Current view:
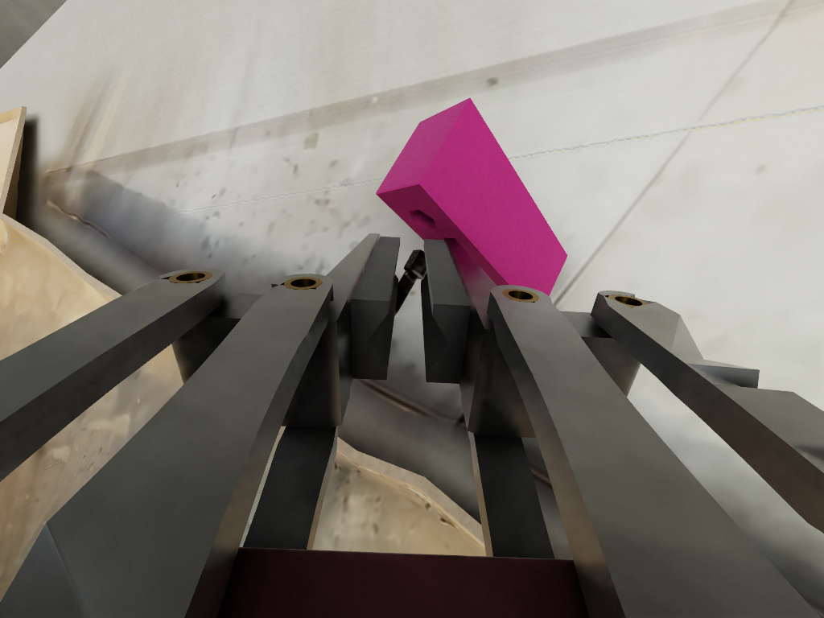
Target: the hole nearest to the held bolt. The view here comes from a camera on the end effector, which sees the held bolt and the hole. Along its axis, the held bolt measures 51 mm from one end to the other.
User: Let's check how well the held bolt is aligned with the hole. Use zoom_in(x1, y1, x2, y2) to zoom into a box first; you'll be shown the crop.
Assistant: zoom_in(350, 170, 510, 330)
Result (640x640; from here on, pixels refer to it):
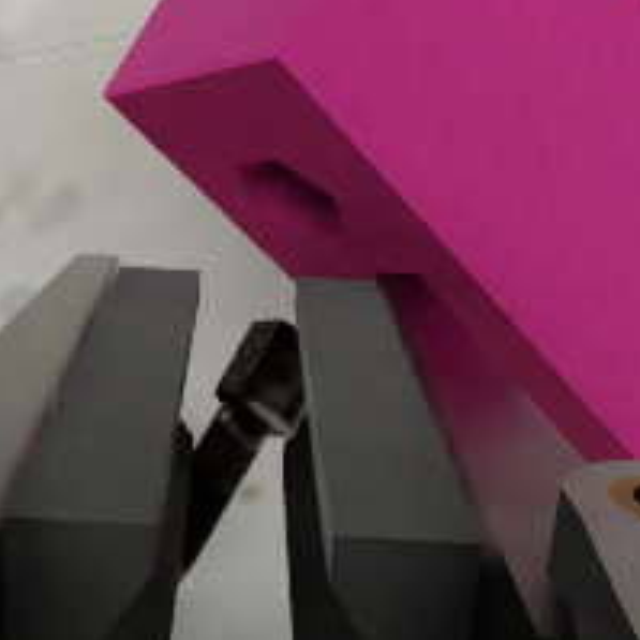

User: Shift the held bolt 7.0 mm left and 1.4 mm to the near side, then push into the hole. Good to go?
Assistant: Not yet. Swing the held bolt's rear end 3 deg to the far side, pivoting on its leading end. Then make that move, and guide it straight in.
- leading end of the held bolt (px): (293, 342)
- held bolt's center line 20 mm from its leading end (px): (197, 514)
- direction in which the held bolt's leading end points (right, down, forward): [0.46, -0.86, 0.23]
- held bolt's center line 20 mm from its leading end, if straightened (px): (195, 516)
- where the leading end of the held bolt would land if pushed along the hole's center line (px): (349, 241)
